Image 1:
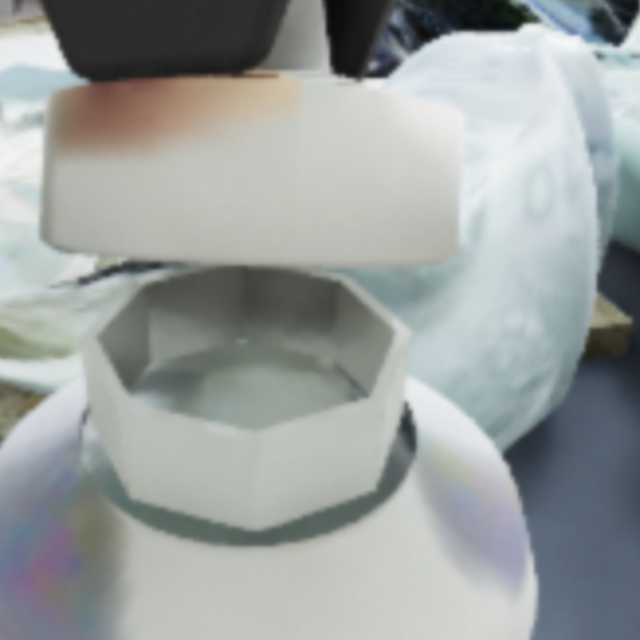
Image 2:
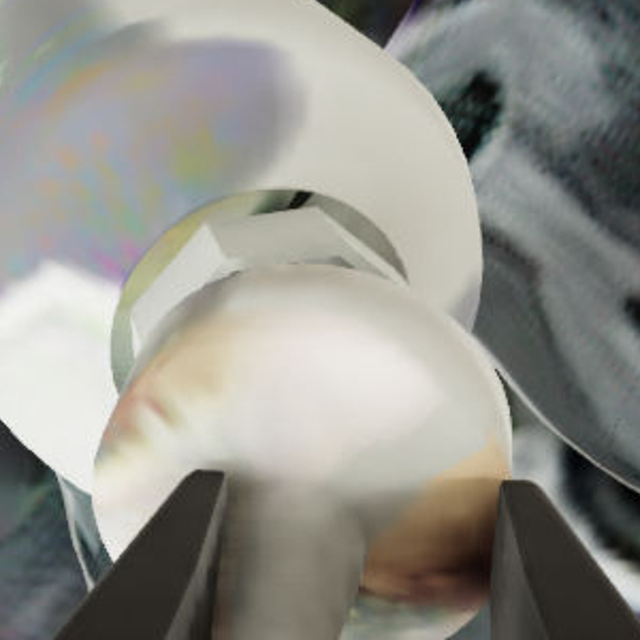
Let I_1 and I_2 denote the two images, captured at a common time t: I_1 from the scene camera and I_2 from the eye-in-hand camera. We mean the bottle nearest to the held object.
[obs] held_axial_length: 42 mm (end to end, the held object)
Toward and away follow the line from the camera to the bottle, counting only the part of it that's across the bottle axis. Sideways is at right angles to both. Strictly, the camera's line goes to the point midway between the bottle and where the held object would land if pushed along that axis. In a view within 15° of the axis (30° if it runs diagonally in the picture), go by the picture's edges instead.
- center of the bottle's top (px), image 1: (246, 334)
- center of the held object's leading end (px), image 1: (248, 253)
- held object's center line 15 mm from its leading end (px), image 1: (256, 86)
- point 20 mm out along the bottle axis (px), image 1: (248, 133)
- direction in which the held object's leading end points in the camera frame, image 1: [-0.05, 0.99, 0.09]
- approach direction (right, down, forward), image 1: [-0.09, 0.86, 0.50]
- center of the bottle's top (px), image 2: (292, 382)
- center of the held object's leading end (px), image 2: (317, 424)
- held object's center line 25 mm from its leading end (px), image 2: (275, 625)
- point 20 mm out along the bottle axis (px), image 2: (352, 490)
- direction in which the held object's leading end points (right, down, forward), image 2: [0.12, -0.43, 0.90]
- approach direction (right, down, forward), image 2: [-0.30, -0.29, 0.91]
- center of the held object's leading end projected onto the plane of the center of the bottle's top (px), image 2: (293, 381)
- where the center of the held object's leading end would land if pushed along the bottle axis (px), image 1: (248, 335)

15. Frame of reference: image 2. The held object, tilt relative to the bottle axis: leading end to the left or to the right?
right

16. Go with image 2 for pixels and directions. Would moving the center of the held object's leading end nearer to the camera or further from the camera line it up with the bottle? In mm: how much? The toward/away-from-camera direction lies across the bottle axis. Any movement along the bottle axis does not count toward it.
further, 0.1 mm
